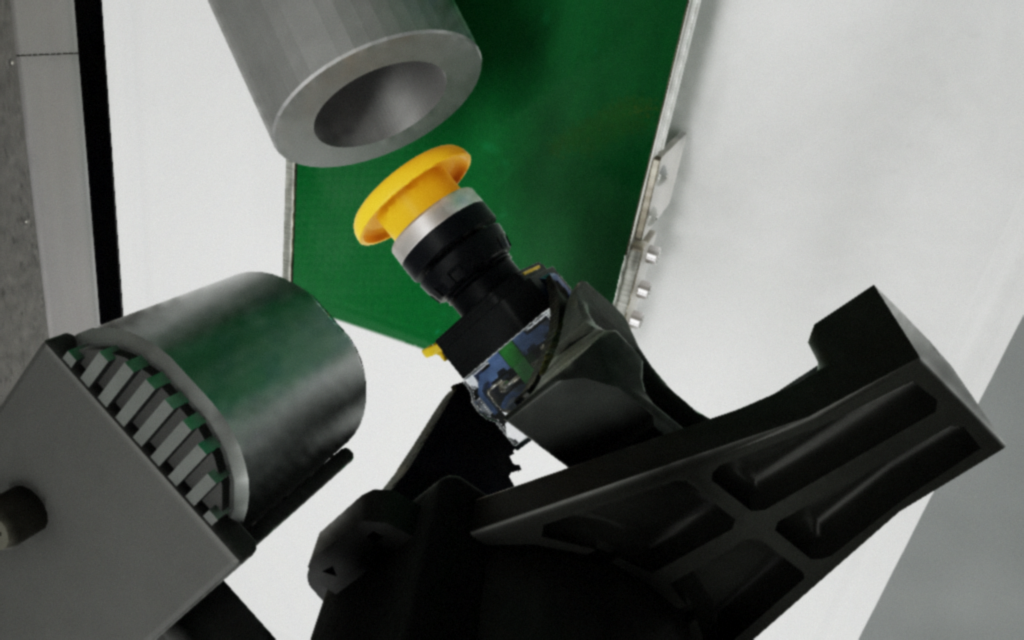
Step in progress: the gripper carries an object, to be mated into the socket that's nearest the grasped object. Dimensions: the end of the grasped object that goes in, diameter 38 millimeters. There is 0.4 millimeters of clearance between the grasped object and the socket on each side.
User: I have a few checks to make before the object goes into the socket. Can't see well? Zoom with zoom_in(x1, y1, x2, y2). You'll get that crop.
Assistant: zoom_in(120, 0, 670, 550)
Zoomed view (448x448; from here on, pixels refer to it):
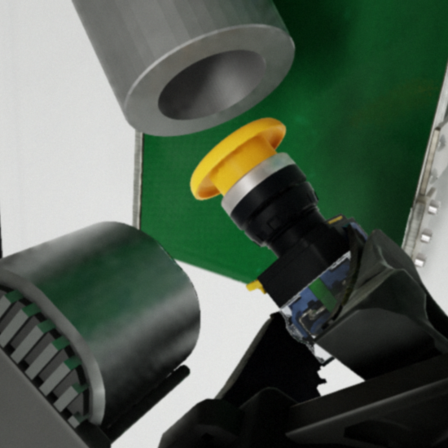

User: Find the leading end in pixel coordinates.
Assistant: (231, 150)

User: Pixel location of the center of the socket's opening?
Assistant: (213, 87)

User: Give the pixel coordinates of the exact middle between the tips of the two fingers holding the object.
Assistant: (343, 283)

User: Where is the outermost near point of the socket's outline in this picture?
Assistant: (200, 59)

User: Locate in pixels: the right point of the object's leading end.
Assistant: (272, 118)

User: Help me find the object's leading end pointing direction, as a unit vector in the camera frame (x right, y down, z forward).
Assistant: [-0.62, -0.78, 0.07]

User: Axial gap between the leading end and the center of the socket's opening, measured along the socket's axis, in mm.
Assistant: 21 mm

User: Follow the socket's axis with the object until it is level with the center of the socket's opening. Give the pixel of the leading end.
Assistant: (204, 95)

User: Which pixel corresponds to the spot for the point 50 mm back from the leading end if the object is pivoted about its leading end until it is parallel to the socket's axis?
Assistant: (295, 284)

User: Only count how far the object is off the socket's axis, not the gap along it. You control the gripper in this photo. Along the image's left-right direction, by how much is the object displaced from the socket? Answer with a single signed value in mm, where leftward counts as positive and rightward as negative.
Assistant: +4 mm

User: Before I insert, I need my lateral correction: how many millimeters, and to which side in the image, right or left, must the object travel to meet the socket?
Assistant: 4 mm, right

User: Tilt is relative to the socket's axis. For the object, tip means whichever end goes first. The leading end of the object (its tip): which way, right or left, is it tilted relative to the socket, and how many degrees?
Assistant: Left, 12°

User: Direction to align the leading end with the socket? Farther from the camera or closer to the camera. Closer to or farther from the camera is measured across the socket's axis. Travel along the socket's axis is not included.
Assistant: closer

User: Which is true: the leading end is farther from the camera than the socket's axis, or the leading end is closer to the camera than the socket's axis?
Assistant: farther

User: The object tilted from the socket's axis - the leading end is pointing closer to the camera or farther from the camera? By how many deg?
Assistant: closer, 4°

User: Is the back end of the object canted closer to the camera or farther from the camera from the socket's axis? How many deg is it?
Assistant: farther, 4°

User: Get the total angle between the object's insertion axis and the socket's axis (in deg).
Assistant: 13°
